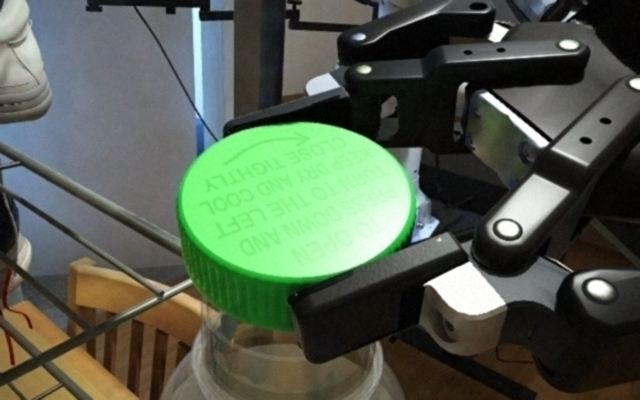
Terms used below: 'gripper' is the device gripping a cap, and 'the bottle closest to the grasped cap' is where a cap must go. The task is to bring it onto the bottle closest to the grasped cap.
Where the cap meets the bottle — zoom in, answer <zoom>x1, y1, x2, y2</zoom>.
<zoom>120, 10, 510, 400</zoom>
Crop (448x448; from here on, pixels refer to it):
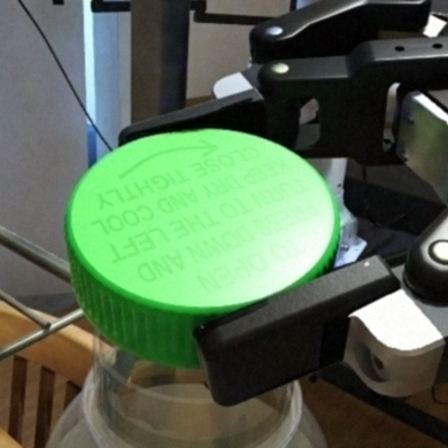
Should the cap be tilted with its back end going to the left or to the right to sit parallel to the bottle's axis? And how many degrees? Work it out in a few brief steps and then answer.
Lower end at (203, 257)
10 mm back along its center line: (203, 226)
If it were straight, that would be at (206, 217)
The difference has a component of 1.6 px to the left
At about 4.51 px/mm, that's 1.6 / 4.51 = 0.4 mm
Its back end leans asin(0.4 / 10) = 2° that way, so its lower end points to the right
=> 2° right
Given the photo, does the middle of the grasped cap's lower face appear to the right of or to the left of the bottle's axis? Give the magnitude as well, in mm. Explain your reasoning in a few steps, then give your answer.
Lower end at (203, 257), bottle at (197, 332)
Gap along the axis ≈ 20.4 mm
Pushed straight on, it lands at (199, 331)
Its miss has a component of 1.9 px to the right
Scale that way ≈ 4.07 px/mm
Offset = 1.9 / 4.07 = 0.5 mm
=> 0.5 mm right
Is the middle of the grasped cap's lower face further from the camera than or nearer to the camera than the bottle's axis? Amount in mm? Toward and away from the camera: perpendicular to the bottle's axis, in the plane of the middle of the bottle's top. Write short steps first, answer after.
Lower end at (203, 257), bottle at (197, 332)
Gap along the axis ≈ 20.4 mm
Pushed straight on, it lands at (199, 331)
Its miss has a component of 0.9 px further from the camera
Scale that way ≈ 2.37 px/mm
Offset = 0.9 / 2.37 = 0.4 mm
=> 0.4 mm further
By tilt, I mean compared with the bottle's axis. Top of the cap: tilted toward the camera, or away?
Toward
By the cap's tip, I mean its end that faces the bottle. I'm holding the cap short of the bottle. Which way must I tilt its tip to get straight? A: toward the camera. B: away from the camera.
A
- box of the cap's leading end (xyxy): [72, 176, 331, 371]
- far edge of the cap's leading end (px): (206, 176)
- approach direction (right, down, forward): [-0.07, 0.92, 0.39]
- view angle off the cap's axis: 43°
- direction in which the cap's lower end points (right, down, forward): [-0.04, 0.73, 0.69]
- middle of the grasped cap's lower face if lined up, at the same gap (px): (201, 257)
